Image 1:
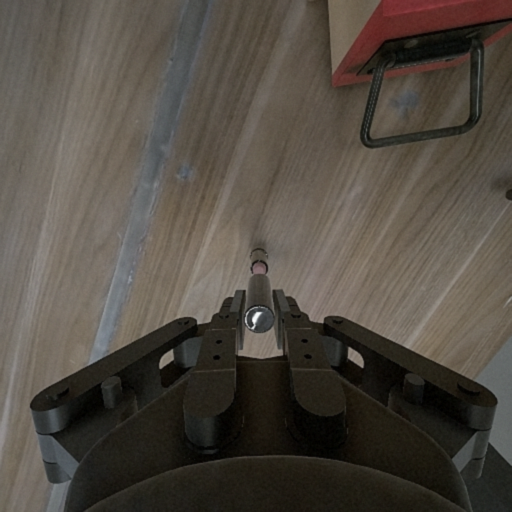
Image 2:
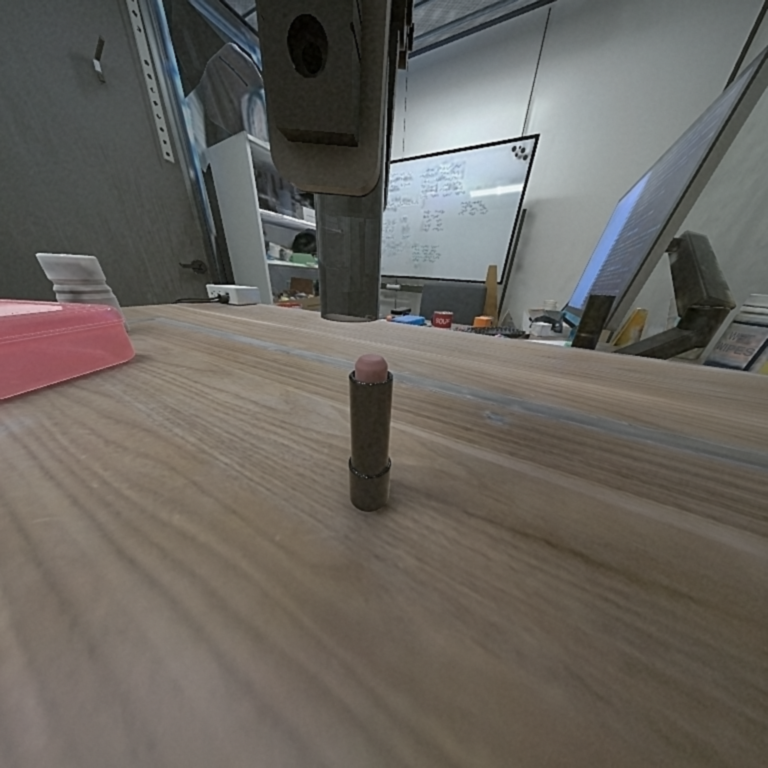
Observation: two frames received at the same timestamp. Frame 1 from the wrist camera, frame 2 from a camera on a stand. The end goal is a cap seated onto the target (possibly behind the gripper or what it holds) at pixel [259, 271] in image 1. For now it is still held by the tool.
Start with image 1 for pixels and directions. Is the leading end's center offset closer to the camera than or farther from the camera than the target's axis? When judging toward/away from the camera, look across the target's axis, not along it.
Farther
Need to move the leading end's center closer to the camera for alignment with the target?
Yes
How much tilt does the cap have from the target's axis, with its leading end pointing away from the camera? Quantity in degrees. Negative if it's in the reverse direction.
1
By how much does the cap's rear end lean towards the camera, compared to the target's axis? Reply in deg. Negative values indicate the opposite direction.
1
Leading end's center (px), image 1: (259, 284)
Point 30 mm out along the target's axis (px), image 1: (259, 284)
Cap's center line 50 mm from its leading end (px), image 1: (259, 314)
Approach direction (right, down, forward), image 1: [0.00, -0.25, 0.97]
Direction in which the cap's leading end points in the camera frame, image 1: [0.02, -0.24, 0.97]
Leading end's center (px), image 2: (350, 317)
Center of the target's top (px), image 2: (371, 356)
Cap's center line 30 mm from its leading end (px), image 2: (349, 202)
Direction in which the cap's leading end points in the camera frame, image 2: [-0.05, 0.91, 0.42]
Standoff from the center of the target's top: 13.0 mm
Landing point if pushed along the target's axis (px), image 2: (351, 355)
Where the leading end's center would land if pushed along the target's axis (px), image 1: (259, 278)
